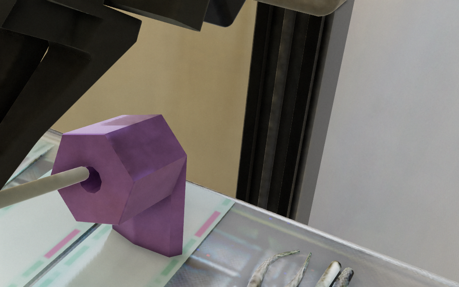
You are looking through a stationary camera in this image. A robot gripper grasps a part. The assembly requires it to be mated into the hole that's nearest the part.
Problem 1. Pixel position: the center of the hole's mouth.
(89, 179)
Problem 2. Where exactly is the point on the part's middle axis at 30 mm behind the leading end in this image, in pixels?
(22, 192)
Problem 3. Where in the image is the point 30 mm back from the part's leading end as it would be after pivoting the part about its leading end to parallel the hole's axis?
(25, 198)
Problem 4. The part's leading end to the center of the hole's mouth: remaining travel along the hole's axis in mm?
4.8 mm
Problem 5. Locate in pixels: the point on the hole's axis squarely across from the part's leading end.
(81, 183)
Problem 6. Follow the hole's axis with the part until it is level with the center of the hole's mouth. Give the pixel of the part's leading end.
(92, 169)
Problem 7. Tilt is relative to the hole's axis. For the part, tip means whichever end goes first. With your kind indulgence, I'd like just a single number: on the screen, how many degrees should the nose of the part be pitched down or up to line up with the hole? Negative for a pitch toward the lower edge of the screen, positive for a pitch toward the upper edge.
+3.7°
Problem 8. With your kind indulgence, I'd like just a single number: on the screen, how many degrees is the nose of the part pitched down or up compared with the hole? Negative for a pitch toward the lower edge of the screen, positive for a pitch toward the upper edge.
-3.7°
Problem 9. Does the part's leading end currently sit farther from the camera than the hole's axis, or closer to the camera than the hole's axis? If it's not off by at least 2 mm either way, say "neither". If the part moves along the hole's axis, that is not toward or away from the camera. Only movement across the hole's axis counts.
closer
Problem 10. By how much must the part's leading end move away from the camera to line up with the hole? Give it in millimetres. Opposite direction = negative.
+3.5
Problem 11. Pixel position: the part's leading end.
(84, 172)
